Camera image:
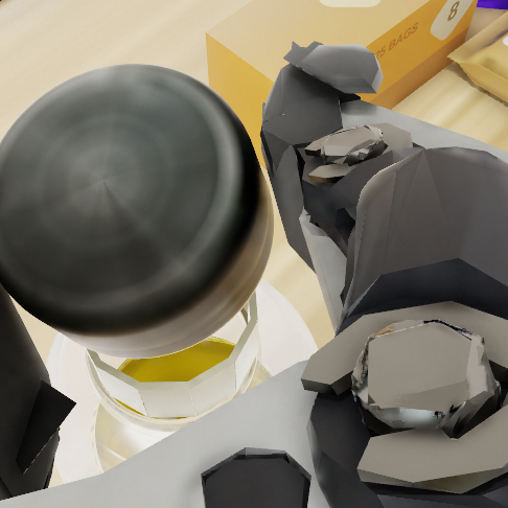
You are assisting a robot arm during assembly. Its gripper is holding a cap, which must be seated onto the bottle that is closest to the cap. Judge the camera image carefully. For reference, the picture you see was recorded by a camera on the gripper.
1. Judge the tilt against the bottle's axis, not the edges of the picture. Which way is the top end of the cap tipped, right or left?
It's tipped left.
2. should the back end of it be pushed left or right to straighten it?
right
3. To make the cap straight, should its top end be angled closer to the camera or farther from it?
It should be angled farther from the camera.
